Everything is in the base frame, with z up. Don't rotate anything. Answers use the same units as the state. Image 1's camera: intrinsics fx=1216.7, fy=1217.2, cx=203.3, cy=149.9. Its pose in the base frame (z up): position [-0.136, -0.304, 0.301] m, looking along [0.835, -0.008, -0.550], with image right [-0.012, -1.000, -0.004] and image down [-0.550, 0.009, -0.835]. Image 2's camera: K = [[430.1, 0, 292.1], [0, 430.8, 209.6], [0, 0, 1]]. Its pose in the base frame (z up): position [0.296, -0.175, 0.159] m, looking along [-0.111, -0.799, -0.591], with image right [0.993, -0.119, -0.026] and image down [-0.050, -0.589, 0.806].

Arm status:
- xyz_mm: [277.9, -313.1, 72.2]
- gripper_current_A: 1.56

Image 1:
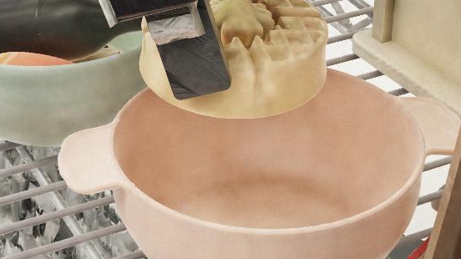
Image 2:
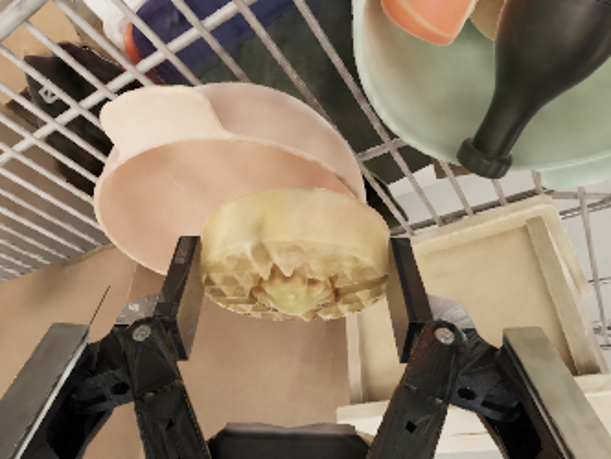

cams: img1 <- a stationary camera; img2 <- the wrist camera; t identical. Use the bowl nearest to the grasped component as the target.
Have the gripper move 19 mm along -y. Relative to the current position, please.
[0.0, -19.0, 0.0]
